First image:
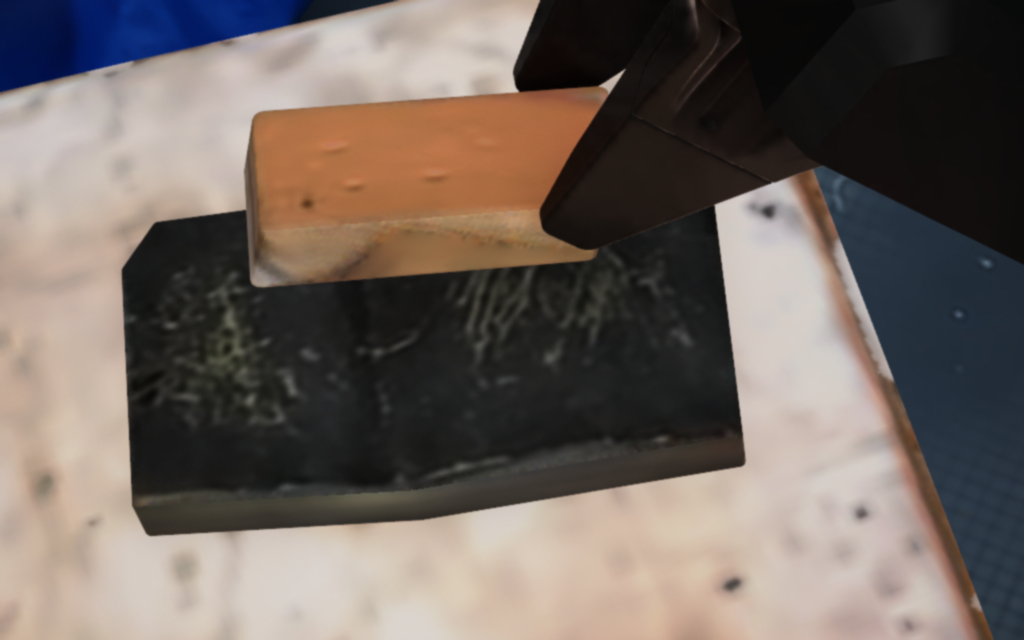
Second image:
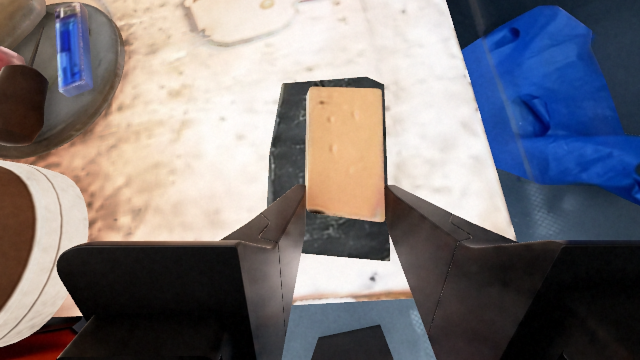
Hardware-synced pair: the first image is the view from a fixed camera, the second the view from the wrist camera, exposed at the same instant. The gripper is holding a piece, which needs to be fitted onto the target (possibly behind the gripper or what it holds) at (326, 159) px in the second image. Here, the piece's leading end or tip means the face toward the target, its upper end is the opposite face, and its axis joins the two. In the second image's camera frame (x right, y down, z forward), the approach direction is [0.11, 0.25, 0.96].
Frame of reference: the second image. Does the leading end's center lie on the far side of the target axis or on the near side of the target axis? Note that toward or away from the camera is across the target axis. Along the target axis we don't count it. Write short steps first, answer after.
The second image: leading end at [340, 152], target at [326, 159]
The first image: leading end at [427, 213], target at [425, 327]
Let g be the gap along the axis, d the offset away from the second image's camera, and s the offset to the right in the second image
s ≈ 8.0 mm
In the second image it looks 1.2 mm out along the axis: 0.34 g + 0.94 d - 0.08 s = 1.2
In the first image it looks 19.2 mm out along the axis: 0.64 g - 0.09 d + 0.76 s = 19.2
Solving: g = 19.8 mm, d = -5.2 mm
Final answer: near side

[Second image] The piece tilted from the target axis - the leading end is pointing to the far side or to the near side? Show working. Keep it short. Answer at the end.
Leading end at [340, 152]
10 mm back along its center line: [343, 147]
If it were straight, that would be at [339, 145]
The difference has a component of 2.6 px to the near side
At about 2.04 px/mm, that's 2.6 / 2.04 = 1.3 mm
Its upper end leans asin(1.3 / 10) = 7° that way, so its leading end points to the far side
Final answer: far side

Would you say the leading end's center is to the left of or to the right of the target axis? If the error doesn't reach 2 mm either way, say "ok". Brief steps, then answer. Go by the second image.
Leading end at [340, 152], target at [326, 159]
Gap along the axis ≈ 19.7 mm
Pushed straight on, it lands at [341, 165]
Its miss has a component of 14.0 px right
Scale that way ≈ 1.74 px/mm
Offset = 14.0 / 1.74 = 8.0 mm
Final answer: right

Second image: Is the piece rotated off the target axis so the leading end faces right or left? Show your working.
Leading end at [340, 152]
10 mm back along its center line: [343, 147]
If it were straight, that would be at [339, 145]
The difference has a component of 3.5 px right
At about 2.19 px/mm, that's 3.5 / 2.19 = 1.6 mm
Its upper end leans asin(1.6 / 10) = 9° that way, so its leading end points left
Final answer: left

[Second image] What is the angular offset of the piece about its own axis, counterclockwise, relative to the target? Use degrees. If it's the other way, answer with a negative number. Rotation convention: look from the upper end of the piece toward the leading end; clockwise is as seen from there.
1

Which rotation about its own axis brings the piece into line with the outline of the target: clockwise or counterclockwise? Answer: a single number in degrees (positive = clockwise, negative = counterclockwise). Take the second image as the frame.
1
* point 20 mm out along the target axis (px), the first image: [410, 253]
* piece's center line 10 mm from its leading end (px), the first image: [425, 167]
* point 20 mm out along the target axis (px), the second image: [322, 146]
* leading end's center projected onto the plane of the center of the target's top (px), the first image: [441, 286]

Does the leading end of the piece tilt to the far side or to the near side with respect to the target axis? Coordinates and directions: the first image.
near side

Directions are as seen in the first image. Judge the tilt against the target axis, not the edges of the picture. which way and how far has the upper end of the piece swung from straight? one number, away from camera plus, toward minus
+10°
